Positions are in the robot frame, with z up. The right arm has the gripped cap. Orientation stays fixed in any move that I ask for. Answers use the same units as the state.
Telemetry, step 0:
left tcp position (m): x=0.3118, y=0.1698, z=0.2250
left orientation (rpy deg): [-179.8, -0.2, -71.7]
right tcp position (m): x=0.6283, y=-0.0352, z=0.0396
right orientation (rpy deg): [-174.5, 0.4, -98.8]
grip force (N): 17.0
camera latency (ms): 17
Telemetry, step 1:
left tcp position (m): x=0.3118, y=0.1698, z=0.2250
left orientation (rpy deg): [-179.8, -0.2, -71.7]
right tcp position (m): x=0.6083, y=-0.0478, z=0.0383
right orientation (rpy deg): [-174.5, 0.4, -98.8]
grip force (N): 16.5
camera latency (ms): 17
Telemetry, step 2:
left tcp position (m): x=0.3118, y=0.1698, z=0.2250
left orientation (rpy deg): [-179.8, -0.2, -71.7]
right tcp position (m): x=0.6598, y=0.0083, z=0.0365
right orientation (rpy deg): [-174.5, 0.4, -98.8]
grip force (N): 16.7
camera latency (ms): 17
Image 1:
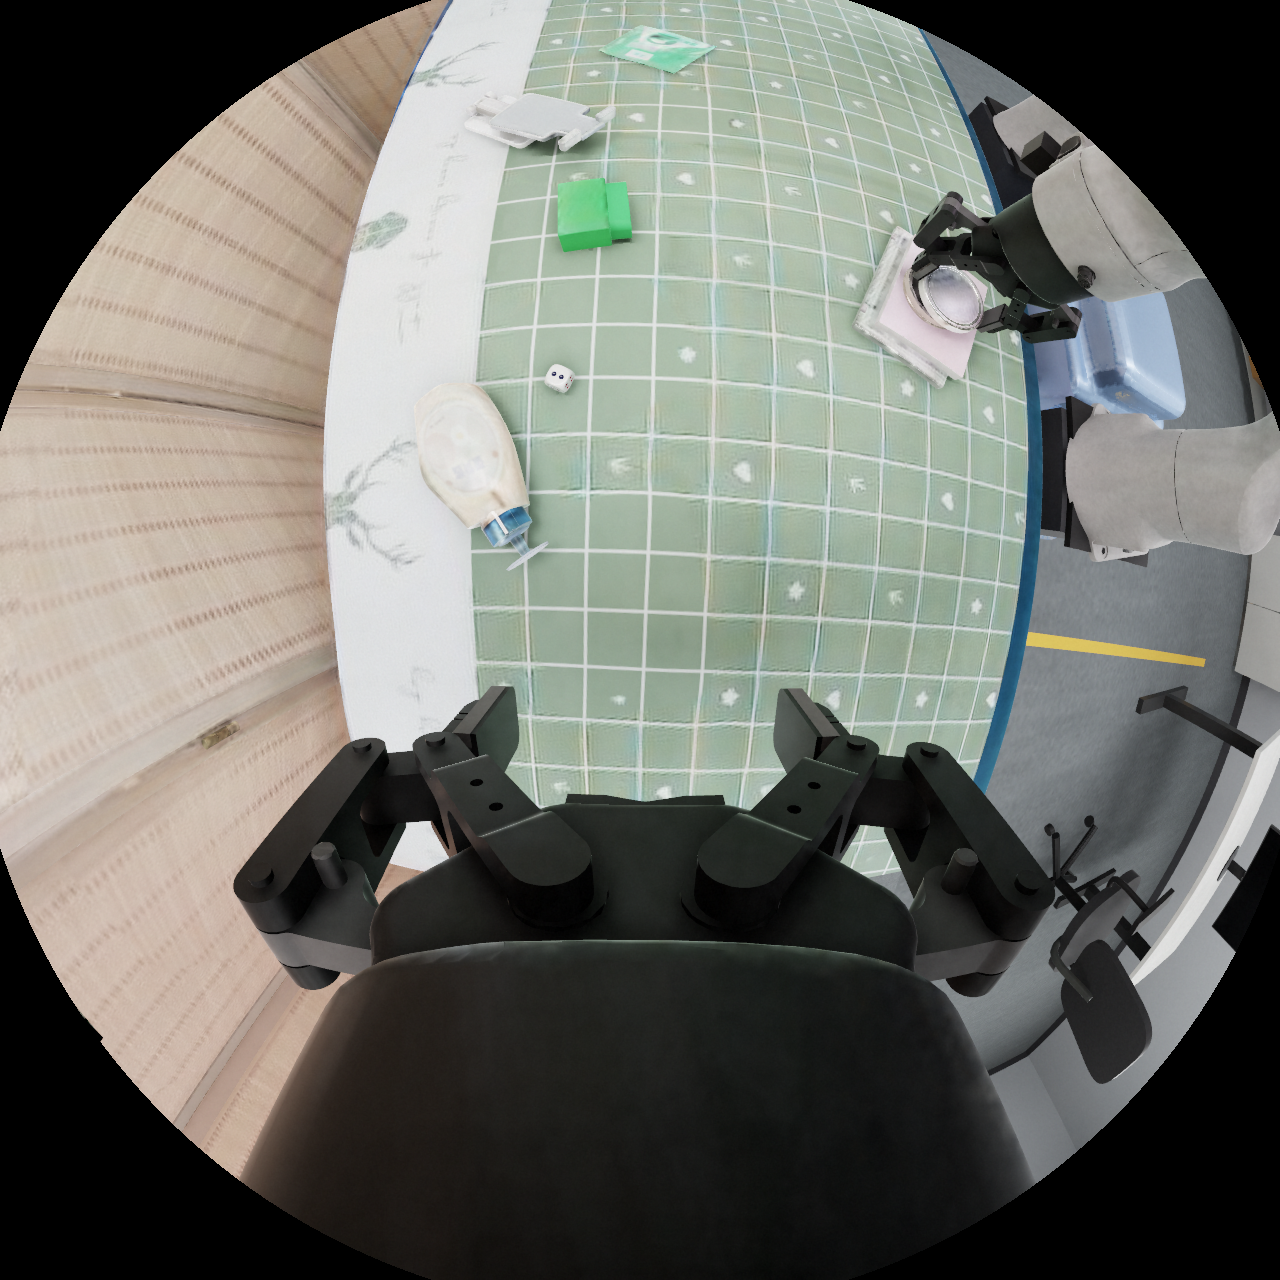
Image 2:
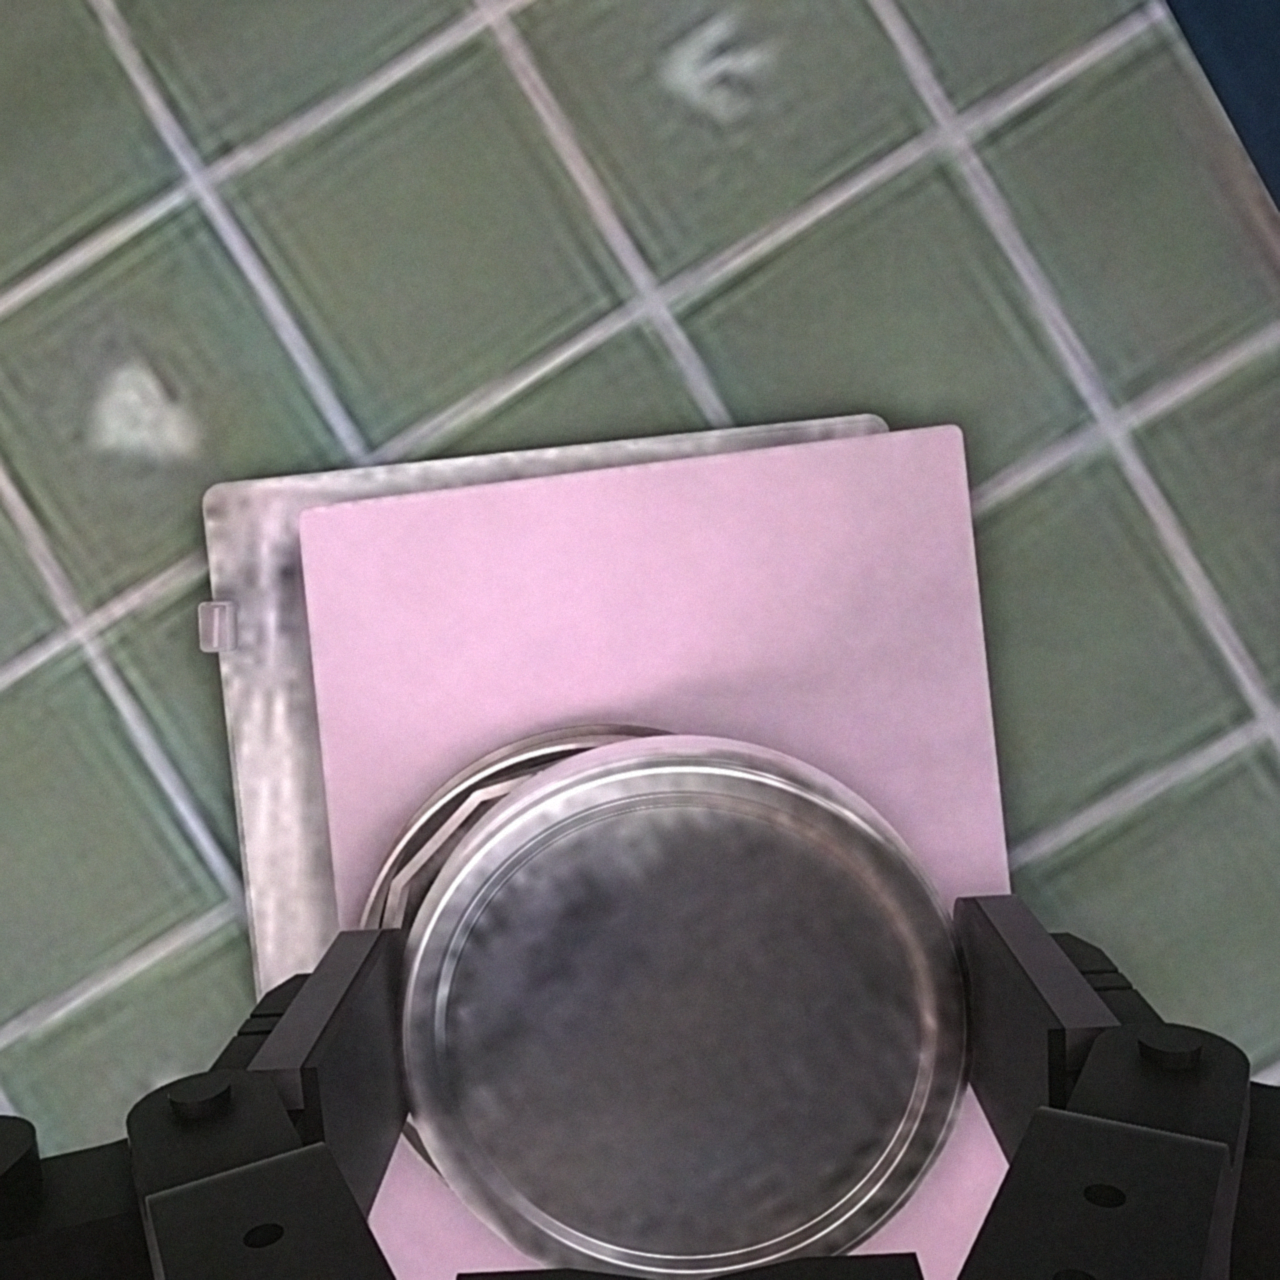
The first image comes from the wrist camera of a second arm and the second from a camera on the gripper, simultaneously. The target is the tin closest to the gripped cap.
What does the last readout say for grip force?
16.7 N

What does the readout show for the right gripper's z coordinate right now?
0.0365

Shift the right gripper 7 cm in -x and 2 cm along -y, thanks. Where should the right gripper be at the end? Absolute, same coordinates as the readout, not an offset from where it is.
x=0.5898, y=-0.0117, z=0.0365
